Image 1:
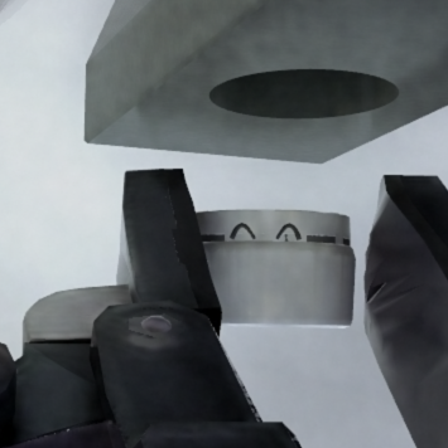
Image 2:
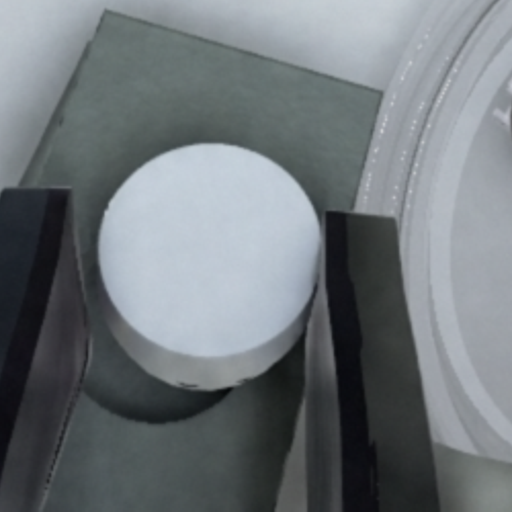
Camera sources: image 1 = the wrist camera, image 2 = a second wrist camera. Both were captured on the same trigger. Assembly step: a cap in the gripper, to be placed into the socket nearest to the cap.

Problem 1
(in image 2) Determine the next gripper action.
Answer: Swing the cap's tail end 6° down in the image, pivoting on its leading end. Shift the cap 4.8 mm left. Then slide it straight in.
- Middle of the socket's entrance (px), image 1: [302, 95]
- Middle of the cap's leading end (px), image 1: [263, 216]
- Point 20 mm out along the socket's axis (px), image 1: [303, 253]
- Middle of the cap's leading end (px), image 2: [207, 289]
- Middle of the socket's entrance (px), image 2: [160, 317]
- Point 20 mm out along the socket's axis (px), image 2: [160, 279]
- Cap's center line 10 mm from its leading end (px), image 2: [210, 256]
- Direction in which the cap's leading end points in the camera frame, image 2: [-0.11, 0.51, 0.85]
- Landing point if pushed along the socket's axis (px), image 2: [202, 317]
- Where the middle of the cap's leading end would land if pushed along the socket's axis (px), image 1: [264, 94]

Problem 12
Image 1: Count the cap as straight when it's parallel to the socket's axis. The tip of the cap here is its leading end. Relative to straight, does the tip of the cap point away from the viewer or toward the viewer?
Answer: toward
